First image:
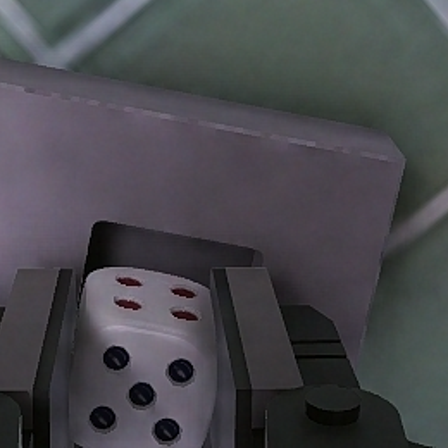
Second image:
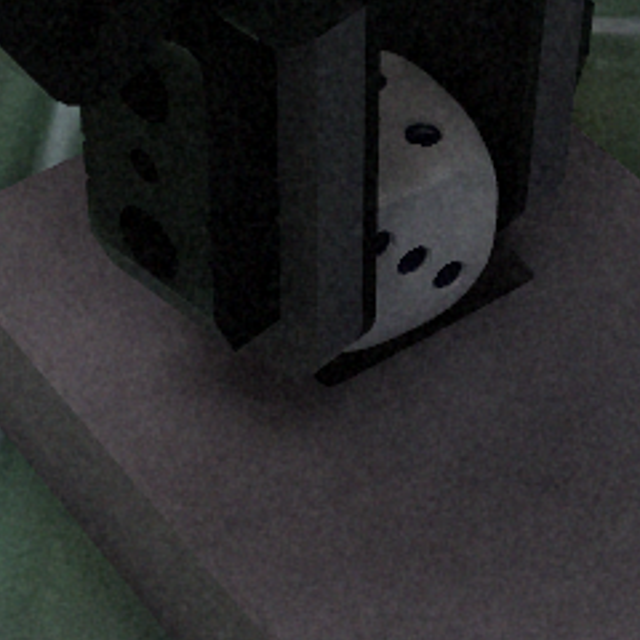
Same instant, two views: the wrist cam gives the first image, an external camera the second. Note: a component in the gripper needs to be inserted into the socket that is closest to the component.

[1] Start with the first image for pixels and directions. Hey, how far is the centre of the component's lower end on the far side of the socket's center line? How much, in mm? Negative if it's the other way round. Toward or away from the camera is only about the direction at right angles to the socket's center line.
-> +2
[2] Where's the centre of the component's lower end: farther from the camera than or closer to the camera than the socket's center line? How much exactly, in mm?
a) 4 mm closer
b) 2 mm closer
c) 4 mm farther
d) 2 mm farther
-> d
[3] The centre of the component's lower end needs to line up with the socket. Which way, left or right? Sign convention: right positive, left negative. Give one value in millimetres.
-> +3
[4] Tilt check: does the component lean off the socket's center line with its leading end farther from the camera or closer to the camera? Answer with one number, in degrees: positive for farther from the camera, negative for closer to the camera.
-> -2.7
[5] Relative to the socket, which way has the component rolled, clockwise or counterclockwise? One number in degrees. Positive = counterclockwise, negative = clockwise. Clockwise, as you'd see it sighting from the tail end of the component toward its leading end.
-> -1.4
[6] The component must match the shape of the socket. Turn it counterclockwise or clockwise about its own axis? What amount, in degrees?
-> counterclockwise, 1.4 degrees
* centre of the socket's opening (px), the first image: (163, 316)
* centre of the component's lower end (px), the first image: (142, 331)
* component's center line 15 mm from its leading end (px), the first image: (141, 385)
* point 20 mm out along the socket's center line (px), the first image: (161, 380)
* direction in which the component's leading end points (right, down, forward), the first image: [-0.02, -0.23, 0.97]
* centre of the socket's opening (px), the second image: (357, 256)
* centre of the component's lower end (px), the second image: (350, 271)
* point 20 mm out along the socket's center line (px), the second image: (354, 81)
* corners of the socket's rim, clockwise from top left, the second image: (179, 237), (386, 135), (540, 276), (326, 391)
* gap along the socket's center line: 1 mm
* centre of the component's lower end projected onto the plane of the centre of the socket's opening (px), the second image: (350, 281)
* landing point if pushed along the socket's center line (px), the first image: (142, 328)
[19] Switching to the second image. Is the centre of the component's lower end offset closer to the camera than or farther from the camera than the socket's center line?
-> closer
